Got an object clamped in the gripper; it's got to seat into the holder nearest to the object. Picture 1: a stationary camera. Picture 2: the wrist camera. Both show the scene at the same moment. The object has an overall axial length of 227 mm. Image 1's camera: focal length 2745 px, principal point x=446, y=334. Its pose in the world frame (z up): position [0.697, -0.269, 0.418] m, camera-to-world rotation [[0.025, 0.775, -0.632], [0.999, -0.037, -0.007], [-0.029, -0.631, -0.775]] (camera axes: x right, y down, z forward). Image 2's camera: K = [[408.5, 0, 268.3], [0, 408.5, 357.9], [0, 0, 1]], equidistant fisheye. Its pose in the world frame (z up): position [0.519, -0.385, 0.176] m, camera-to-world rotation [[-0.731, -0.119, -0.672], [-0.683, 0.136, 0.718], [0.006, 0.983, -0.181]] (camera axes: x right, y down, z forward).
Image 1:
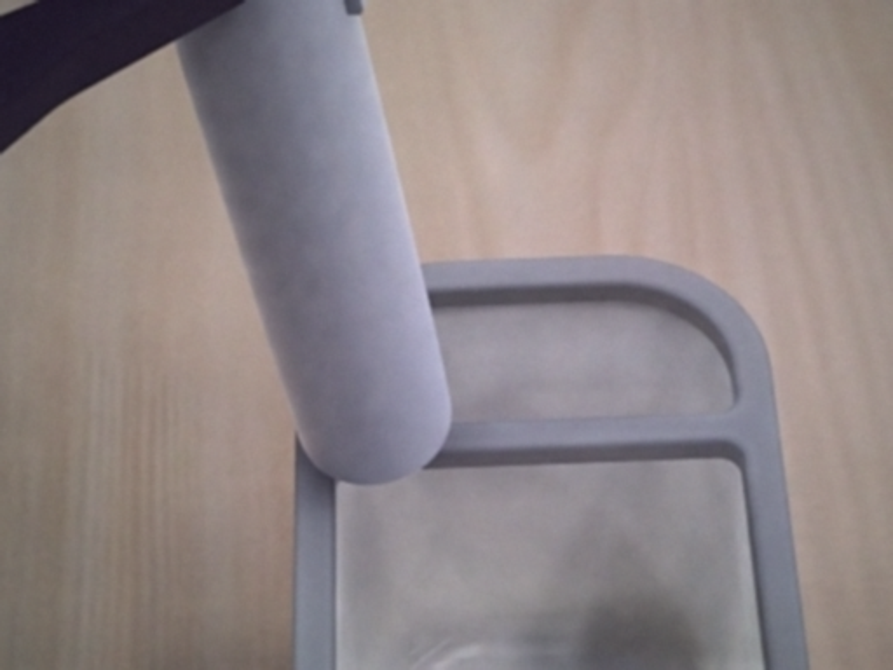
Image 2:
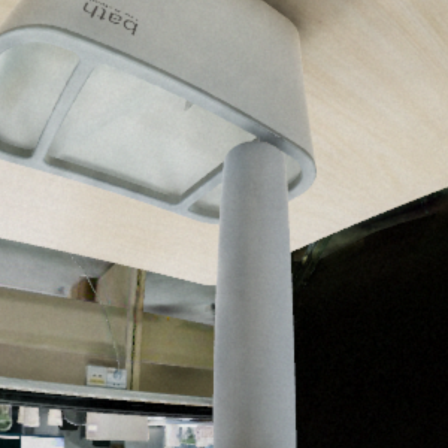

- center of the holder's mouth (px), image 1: x=532, y=349
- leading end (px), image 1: x=376, y=424
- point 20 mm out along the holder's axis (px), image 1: x=531, y=270
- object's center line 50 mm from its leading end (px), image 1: x=325, y=239
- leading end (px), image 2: x=254, y=161
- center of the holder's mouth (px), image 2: x=247, y=192
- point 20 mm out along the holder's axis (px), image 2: x=247, y=229
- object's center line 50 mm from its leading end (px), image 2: x=254, y=266
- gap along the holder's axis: 5.0 mm
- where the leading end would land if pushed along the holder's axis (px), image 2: x=254, y=151
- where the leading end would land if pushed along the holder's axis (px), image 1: x=377, y=442
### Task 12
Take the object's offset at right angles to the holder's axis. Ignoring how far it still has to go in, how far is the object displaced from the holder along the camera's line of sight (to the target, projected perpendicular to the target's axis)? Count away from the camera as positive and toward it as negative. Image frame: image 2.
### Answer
-31.2 mm
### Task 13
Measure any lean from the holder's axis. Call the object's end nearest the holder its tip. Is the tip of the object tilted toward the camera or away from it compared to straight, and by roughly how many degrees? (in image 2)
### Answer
Away from the camera, 7°
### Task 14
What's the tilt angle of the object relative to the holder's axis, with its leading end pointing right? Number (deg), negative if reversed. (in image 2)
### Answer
0
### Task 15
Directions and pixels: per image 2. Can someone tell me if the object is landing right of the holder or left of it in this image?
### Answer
It's landing right of it.
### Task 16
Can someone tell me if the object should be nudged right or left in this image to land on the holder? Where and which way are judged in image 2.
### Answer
It should be nudged left.
